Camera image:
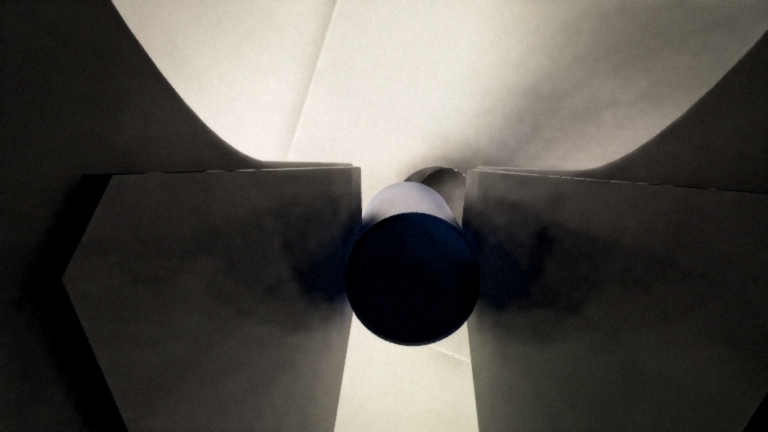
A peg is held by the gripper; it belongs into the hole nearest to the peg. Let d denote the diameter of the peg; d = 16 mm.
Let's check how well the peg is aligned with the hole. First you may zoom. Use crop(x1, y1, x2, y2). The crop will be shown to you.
crop(140, 50, 510, 420)
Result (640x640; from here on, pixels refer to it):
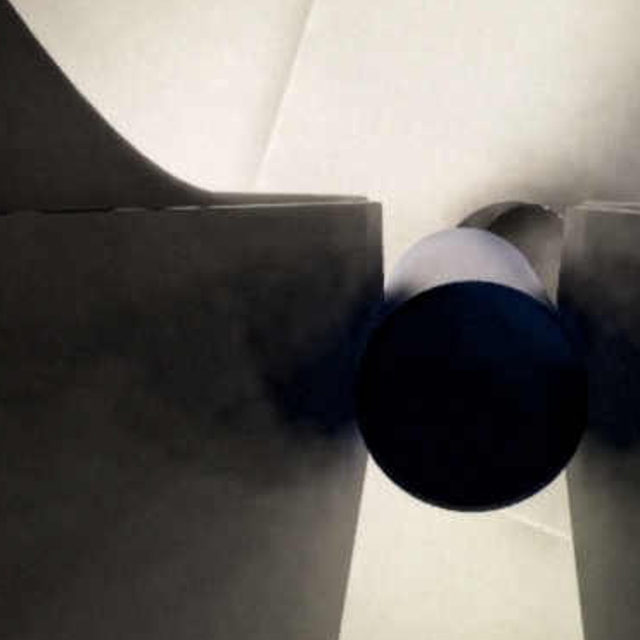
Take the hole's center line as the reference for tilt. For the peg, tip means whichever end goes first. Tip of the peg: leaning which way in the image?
Left
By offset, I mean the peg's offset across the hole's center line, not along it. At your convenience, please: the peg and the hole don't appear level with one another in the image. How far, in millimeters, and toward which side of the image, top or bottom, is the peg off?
Toward the bottom, 2 mm
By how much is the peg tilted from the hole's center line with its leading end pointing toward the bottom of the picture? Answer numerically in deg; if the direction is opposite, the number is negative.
-3
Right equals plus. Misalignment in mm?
-4 mm
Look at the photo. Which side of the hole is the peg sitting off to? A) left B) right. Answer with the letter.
A
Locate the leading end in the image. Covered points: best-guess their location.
(462, 305)
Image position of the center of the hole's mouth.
(513, 282)
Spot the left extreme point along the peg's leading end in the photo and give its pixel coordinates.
(384, 306)
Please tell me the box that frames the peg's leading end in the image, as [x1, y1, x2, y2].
[384, 227, 540, 382]
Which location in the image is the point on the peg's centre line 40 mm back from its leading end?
(469, 375)
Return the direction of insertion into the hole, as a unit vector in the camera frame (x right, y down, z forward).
[0.29, -0.06, 0.96]
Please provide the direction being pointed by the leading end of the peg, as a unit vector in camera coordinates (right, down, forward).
[0.02, -0.12, 0.99]
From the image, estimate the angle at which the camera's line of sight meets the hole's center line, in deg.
13 deg
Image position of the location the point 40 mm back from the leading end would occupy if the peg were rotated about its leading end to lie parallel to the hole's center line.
(325, 341)
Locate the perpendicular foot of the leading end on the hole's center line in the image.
(504, 284)
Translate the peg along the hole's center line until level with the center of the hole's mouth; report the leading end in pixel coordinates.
(473, 302)
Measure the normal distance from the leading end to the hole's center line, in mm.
5 mm
